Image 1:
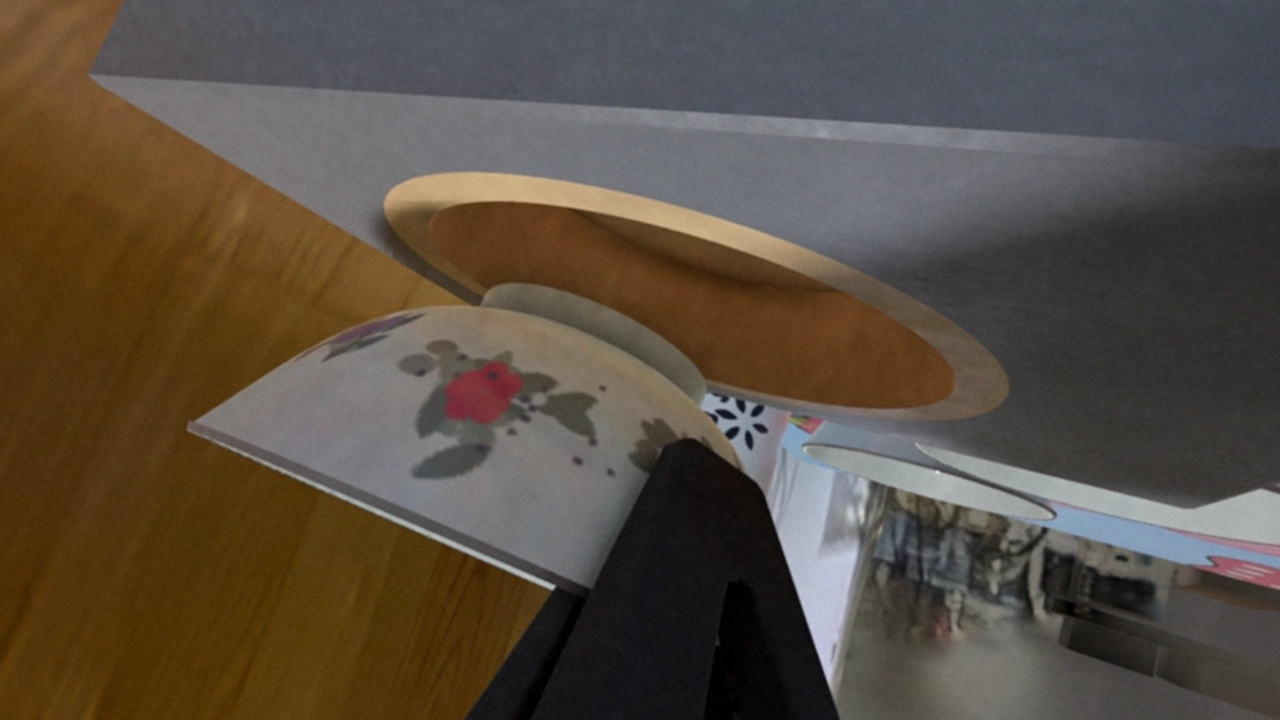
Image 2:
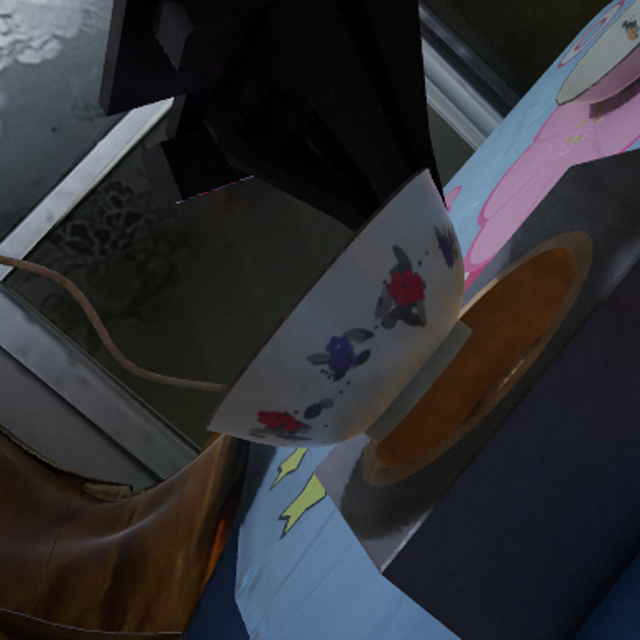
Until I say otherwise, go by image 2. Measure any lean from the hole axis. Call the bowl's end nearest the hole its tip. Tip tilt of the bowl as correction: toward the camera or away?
As correction, the tip should be tilted 11° away from the camera.

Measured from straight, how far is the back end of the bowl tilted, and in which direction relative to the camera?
11°, away from the camera

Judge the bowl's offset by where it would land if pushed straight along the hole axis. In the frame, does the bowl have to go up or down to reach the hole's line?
It has to go up in the frame.

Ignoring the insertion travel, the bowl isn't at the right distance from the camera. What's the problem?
It's too close to the camera.

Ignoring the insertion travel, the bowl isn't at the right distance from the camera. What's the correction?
Move it farther from the camera.

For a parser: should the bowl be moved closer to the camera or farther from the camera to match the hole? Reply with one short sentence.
It should be moved farther from the camera.
